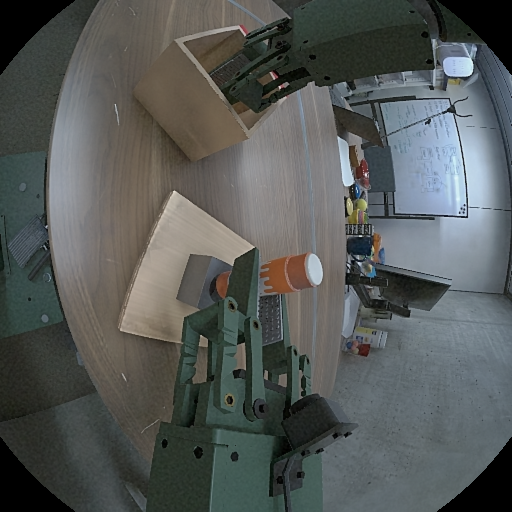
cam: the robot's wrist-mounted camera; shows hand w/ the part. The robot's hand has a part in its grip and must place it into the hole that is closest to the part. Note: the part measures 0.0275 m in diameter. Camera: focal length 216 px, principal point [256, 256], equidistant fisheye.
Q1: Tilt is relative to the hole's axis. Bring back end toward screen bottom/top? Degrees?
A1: Toward screen bottom, 15°
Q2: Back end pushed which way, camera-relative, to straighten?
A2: Away from the camera.
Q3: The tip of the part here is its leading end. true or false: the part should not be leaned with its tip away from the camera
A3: true
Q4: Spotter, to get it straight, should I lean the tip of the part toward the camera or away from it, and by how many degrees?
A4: Toward the camera, 5°
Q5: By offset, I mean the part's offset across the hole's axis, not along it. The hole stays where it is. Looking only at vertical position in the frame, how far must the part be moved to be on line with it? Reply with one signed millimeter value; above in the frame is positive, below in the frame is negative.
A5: -3.8 mm
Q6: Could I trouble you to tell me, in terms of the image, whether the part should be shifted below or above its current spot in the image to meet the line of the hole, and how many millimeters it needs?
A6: Below, 3.8 mm
